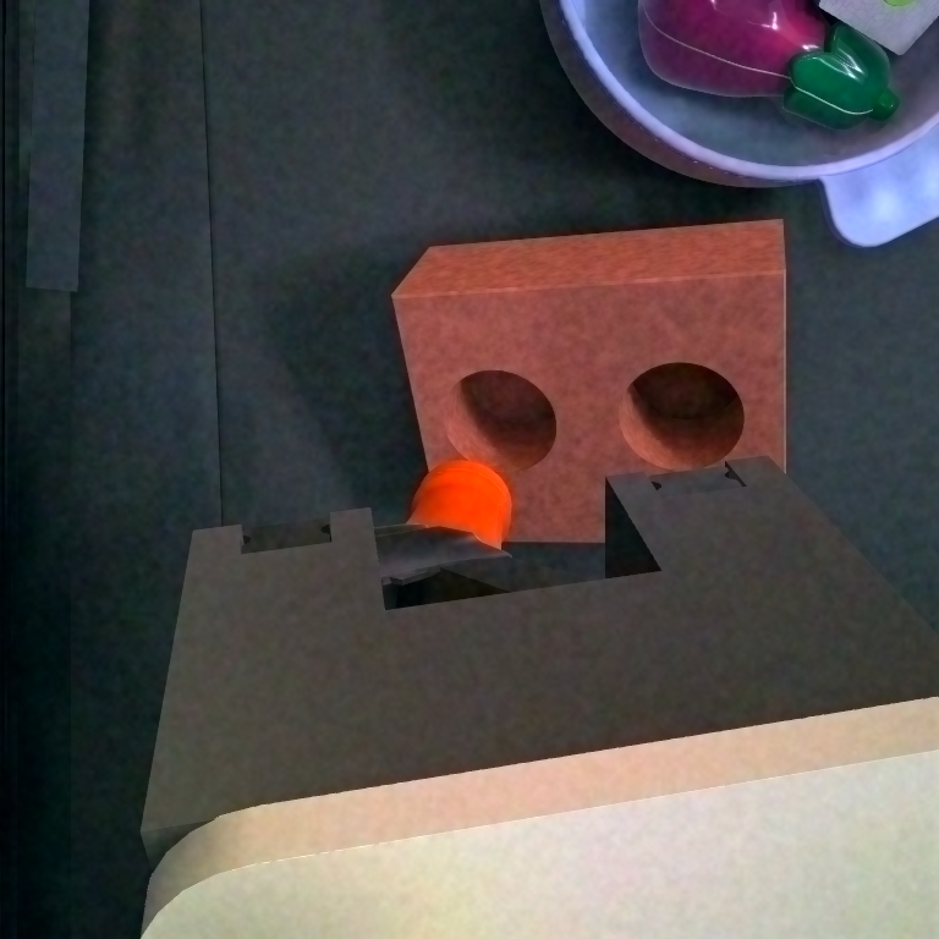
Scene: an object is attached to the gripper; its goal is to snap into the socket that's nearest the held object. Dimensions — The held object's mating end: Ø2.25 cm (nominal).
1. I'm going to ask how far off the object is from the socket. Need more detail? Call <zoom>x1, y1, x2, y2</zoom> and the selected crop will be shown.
<zoom>350, 310, 610, 570</zoom>
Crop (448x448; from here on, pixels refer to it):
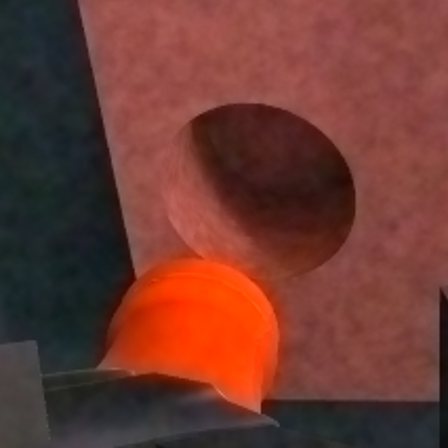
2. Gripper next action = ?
Swing the object's back end 3° left and 6° away from the camera, pivoting on its leading end. Then push it straight in.
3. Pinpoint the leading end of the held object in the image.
(198, 328)
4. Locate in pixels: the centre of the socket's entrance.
(256, 194)
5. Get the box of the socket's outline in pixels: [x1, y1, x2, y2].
[160, 103, 355, 280]
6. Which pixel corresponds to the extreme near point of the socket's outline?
(292, 112)
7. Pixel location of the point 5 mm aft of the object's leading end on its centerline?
(192, 348)
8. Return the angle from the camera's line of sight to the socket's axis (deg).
32
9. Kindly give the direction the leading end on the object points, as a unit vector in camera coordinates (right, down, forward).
[0.15, -0.46, 0.88]
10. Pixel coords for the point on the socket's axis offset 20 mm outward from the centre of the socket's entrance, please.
(224, 268)
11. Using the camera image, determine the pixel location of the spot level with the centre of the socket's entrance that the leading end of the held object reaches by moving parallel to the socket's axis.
(262, 184)
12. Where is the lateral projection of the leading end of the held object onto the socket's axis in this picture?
(193, 338)
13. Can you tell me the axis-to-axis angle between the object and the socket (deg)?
7
